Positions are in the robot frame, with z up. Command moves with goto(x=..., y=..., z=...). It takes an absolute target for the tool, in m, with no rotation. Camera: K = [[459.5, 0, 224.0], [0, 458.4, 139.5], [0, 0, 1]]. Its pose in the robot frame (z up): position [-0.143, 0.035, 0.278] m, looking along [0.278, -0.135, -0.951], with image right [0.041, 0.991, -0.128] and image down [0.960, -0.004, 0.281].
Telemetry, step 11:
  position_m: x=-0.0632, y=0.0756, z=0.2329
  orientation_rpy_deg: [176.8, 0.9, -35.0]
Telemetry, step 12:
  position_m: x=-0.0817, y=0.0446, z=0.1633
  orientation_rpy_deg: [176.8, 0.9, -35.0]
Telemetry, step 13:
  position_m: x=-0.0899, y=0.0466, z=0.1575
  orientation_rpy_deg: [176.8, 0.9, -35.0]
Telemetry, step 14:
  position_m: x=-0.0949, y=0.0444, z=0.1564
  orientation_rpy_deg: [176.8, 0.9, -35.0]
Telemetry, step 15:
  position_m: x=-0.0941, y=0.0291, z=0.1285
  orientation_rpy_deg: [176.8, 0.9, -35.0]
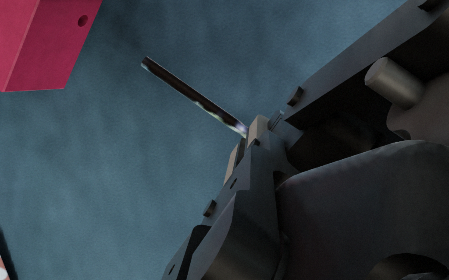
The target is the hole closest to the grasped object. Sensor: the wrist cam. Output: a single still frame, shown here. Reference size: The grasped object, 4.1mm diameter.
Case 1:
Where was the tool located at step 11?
x=-0.0632, y=0.0756, z=0.2329
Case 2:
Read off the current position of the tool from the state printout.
x=-0.0941, y=0.0291, z=0.1285
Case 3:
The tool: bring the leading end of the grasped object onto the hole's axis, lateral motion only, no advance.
goto(x=-0.0948, y=0.0284, z=0.1318)
